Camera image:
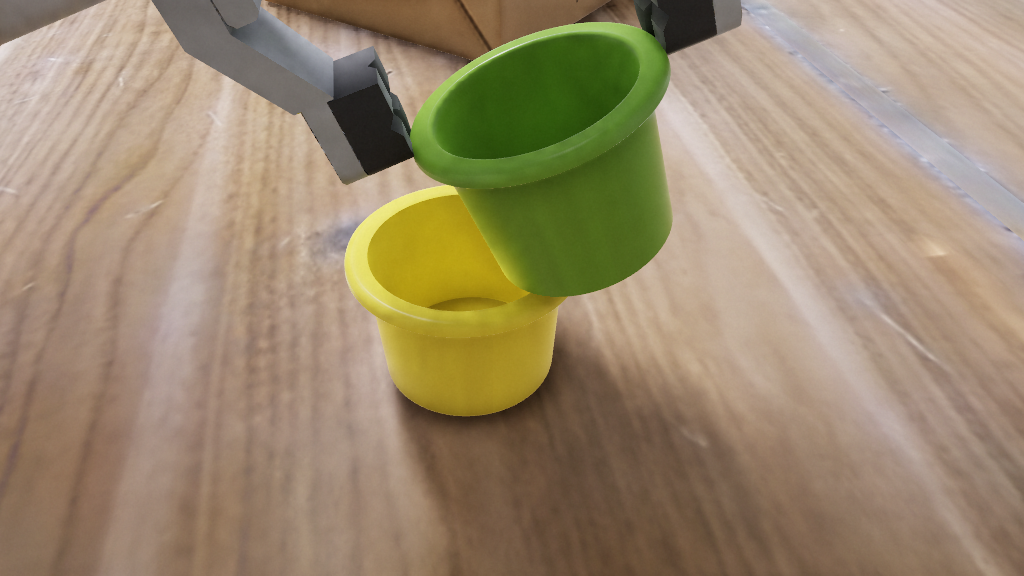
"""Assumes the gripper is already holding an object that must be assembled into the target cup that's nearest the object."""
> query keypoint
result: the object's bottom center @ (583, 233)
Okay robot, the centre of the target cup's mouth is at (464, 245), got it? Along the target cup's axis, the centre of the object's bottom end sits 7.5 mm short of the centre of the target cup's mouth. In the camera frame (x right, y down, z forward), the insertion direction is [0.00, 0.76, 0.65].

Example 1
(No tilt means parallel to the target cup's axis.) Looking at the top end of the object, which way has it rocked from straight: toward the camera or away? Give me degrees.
Toward the camera, 3°

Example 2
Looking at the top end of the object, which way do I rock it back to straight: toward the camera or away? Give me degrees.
Away from the camera, 3°

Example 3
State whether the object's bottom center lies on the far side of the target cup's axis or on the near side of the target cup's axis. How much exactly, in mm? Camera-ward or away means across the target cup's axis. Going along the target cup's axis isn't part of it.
near side, 5 mm

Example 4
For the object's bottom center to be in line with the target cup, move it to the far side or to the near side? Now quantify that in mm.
far side, 5 mm

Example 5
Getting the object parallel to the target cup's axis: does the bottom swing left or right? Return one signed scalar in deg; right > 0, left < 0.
-19

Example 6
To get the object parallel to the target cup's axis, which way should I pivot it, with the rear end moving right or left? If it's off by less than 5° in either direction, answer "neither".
right
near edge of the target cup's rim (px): (457, 310)
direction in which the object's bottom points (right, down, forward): [0.33, 0.70, 0.64]
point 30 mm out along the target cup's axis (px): (457, 128)
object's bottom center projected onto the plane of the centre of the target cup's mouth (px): (581, 260)
